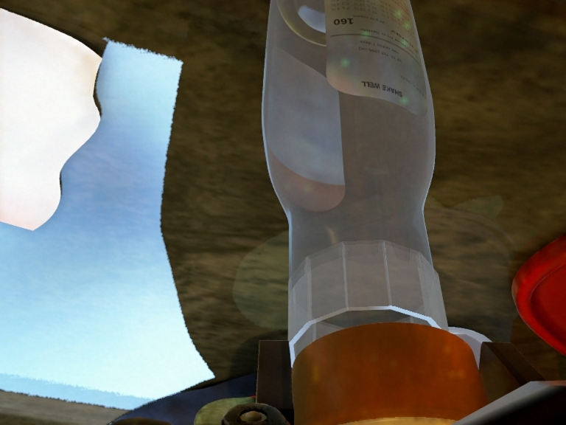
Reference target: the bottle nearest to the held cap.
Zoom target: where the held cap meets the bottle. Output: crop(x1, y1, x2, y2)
crop(190, 95, 520, 425)
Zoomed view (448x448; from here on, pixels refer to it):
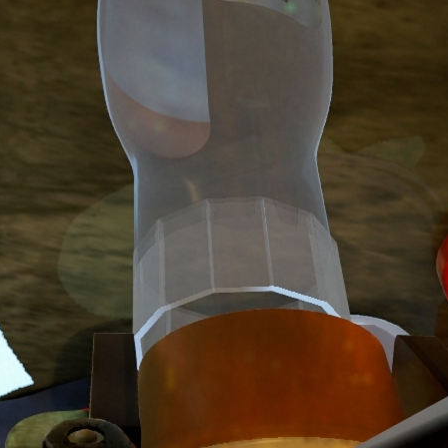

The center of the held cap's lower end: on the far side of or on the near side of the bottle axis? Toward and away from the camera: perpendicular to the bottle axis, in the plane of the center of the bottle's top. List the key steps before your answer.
Leading end at (260, 370), bottle at (242, 349)
Gap along the axis ≈ 3.5 mm
Pushed straight on, it lands at (259, 354)
Its miss has a component of 5.3 px to the far side
Scale that way ≈ 2.91 px/mm
Offset = 5.3 / 2.91 = 1.8 mm
Answer: far side

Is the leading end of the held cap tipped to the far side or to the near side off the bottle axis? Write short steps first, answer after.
Leading end at (260, 370)
10 mm back along its center line: (266, 422)
If it were straight, that would be at (265, 420)
The difference has a component of 2.1 px to the far side
At about 2.75 px/mm, that's 2.1 / 2.75 = 0.8 mm
Its tail end leans asin(0.8 / 10) = 5° that way, so its leading end points to the near side
Answer: near side
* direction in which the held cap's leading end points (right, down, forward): [-0.01, -0.77, 0.64]
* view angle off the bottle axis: 58°
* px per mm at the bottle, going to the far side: 2.9
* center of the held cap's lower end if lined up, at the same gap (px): (243, 366)
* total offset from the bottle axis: 3.5 mm
